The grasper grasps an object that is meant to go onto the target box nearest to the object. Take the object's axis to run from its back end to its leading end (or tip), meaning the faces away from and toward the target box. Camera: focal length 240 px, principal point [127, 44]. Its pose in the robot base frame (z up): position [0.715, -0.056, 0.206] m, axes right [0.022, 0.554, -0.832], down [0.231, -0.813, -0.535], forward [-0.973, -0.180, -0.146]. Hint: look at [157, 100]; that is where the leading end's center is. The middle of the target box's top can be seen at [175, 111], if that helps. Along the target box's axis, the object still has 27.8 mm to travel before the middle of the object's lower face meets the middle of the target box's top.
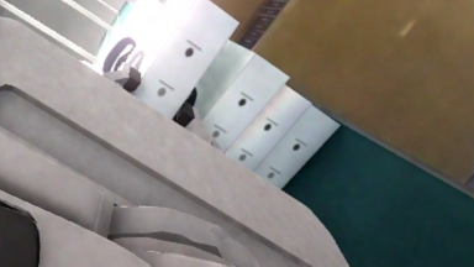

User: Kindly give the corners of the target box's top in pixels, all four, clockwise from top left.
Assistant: [213, 32], [255, 52], [129, 209], [126, 147]
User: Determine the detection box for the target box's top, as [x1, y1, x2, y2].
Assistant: [126, 32, 255, 209]
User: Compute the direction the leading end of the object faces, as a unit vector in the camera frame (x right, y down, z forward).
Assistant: [0.82, 0.55, 0.15]
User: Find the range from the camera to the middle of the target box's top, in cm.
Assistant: 23.6 cm
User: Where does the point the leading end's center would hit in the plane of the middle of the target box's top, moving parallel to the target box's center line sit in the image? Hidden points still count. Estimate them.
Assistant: [183, 117]
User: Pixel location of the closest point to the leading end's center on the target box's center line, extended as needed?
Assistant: [151, 96]
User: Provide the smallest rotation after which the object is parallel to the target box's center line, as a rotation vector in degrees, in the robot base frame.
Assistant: [1, 0, 0]
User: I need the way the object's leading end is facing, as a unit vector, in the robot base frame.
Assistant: [0.00, -0.02, -1.00]
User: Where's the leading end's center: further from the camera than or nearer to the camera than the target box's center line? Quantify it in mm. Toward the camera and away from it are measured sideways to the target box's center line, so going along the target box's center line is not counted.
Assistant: Unclear from this view: somewhere between 20 mm nearer and 9 mm nearer. I'd look again from closer, or from another side.
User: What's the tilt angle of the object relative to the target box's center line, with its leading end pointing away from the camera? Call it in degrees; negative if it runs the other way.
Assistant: 0
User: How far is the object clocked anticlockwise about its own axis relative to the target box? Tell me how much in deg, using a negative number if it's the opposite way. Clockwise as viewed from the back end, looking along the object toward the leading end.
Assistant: 7
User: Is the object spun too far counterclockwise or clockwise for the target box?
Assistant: Counterclockwise
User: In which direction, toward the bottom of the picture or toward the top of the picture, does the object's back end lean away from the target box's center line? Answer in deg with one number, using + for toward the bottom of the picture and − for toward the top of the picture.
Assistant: -1
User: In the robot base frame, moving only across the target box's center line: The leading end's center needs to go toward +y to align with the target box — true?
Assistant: No
